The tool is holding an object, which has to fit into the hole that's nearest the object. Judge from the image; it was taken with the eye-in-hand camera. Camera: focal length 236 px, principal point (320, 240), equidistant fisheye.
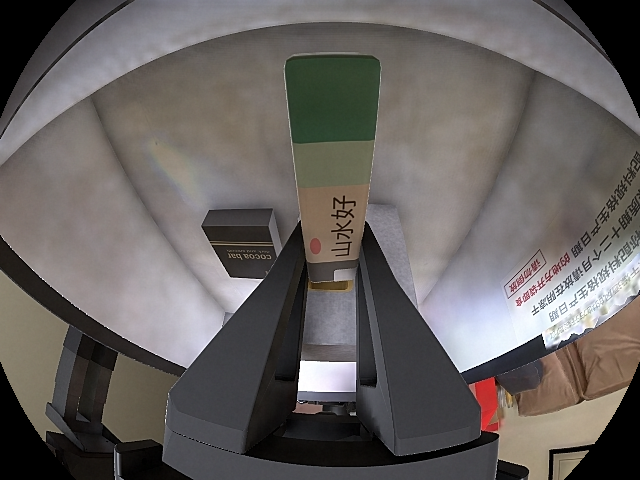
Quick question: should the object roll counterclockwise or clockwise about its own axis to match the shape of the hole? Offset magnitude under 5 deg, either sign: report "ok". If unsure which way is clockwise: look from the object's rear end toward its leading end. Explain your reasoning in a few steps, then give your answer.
Across its leading end, its midline runs from (309, 275) to (354, 271)
Matched to the hole, that would run from (309, 273) to (354, 274)
So it's rolled about 7° counterclockwise
Answer: clockwise
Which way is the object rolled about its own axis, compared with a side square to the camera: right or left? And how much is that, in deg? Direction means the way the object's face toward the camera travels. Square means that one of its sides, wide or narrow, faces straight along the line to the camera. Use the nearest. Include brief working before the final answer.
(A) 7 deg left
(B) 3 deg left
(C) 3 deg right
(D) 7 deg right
Across its leading end, its midline runs from (309, 275) to (354, 271)
Square to the camera, that would run from (309, 273) to (354, 274)
So it's rolled about 7° right
Answer: D
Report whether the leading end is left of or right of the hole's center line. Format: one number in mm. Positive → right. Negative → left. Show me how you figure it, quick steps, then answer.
Leading end at (332, 273), hole at (328, 280)
Gap along the axis ≈ 17.0 mm
Pushed straight in, it lands at (331, 291)
Its miss has a component of 3.5 px right
Scale that way ≈ 1.98 px/mm
Offset = 3.5 / 1.98 = 1.8 mm
Answer: 1.8
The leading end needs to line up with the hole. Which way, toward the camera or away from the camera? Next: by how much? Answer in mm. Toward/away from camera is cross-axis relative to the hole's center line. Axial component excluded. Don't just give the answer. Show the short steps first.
Leading end at (332, 273), hole at (328, 280)
Gap along the axis ≈ 17.0 mm
Pushed straight in, it lands at (331, 291)
Its miss has a component of 11.6 px toward the camera
Scale that way ≈ 1.73 px/mm
Offset = 11.6 / 1.73 = 6.7 mm
Answer: away, 6.7 mm
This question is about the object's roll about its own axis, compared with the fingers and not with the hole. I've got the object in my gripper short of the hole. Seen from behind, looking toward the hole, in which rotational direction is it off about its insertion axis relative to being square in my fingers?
Counter-clockwise
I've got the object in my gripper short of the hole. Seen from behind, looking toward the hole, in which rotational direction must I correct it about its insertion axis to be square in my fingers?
Clockwise
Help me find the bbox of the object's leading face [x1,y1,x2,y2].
[309, 263, 356, 284]
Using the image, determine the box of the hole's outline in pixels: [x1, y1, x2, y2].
[307, 270, 349, 290]
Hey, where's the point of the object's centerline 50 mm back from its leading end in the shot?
(333, 176)
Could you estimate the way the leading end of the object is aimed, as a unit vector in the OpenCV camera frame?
[0.03, 0.65, 0.76]
